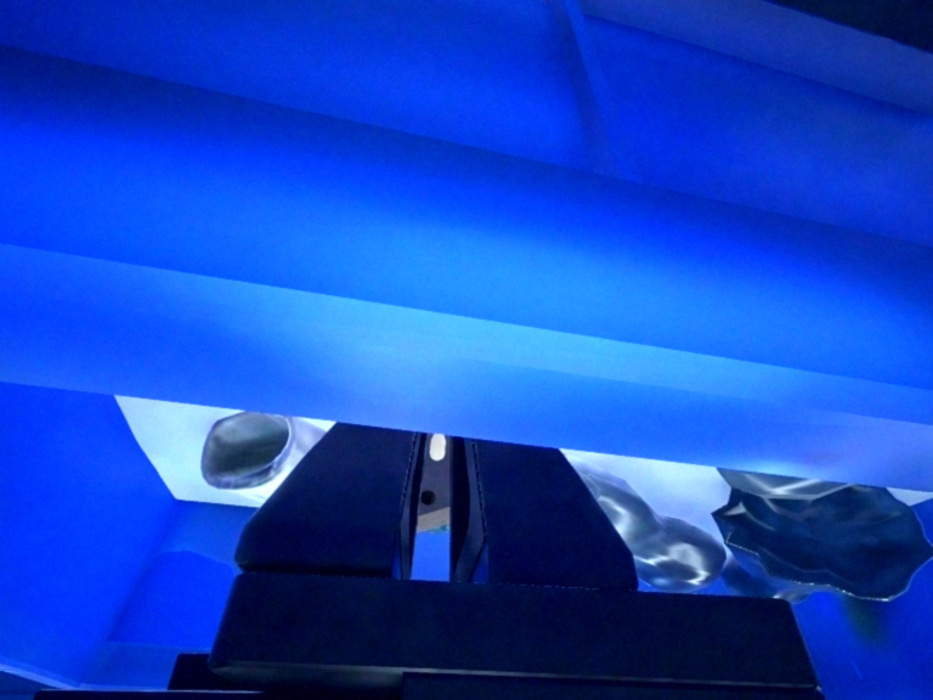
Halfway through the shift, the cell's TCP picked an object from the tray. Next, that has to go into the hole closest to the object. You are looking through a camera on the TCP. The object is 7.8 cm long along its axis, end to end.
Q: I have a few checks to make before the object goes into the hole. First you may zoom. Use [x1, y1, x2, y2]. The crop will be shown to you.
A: [360, 430, 490, 560]
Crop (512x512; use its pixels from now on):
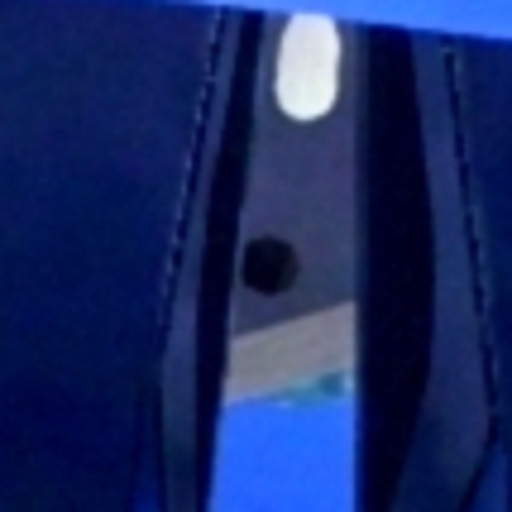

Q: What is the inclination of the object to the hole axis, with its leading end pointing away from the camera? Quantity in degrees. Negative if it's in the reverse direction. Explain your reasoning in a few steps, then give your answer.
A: If it were straight, the object would be seen about 28° from end-on
It's seen about 29° from end-on
Its back end leans 29 - 28 = 1° further from the camera, so its leading end points nearer to the camera
Answer: -1

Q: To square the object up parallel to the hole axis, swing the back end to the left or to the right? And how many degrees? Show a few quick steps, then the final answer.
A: Leading end at [304, 110]
10 mm back along its center line: [309, 46]
If it were straight, that would be at [323, 52]
The difference has a component of 14.9 px to the left
At about 12.74 px/mm, that's 14.9 / 12.74 = 1.2 mm
Its back end leans asin(1.2 / 10) = 7° that way, so its leading end points to the right
Answer: right, 7°

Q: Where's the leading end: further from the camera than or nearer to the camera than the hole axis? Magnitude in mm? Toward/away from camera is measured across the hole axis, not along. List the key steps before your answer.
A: Leading end at [304, 110], hole at [268, 265]
Gap along the axis ≈ 27.6 mm
Pushed straight in, it lands at [259, 245]
Its miss has a component of 15.9 px further from the camera
Scale that way ≈ 10.31 px/mm
Offset = 15.9 / 10.31 = 1.5 mm
Answer: further, 1.5 mm
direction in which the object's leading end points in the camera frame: [-0.09, 0.66, 0.75]
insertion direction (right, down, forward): [-0.20, 0.62, 0.76]
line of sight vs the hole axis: 24°
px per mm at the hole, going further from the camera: 10.4
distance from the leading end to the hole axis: 2.1 mm
